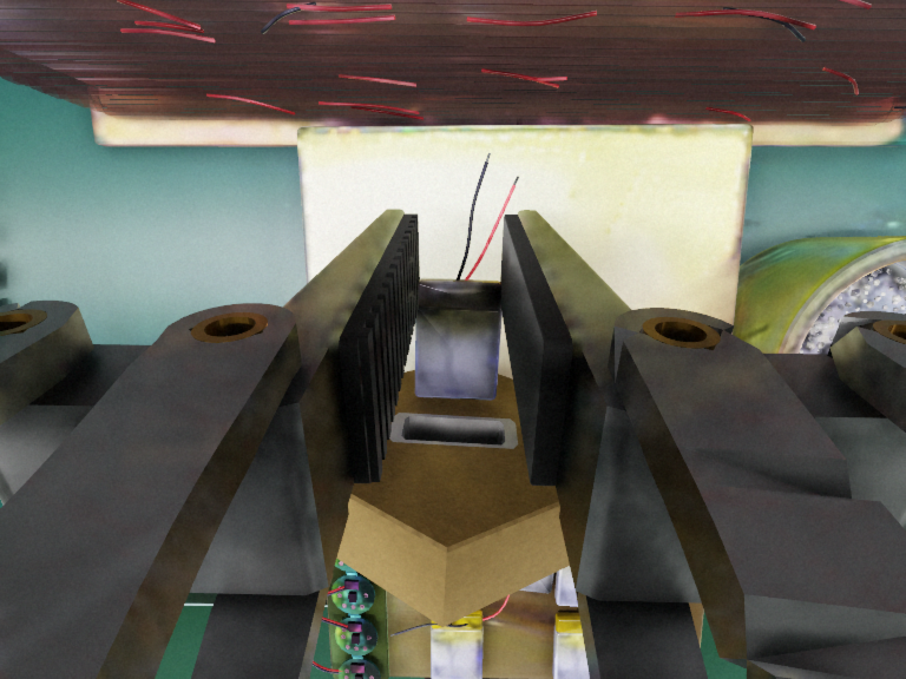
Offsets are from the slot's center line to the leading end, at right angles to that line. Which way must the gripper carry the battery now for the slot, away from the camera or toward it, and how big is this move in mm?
Toward the camera, 11 mm.

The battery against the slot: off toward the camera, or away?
away

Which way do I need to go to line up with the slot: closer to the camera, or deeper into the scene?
Closer to the camera.

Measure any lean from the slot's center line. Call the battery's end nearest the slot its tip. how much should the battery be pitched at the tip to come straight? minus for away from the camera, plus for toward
-9°
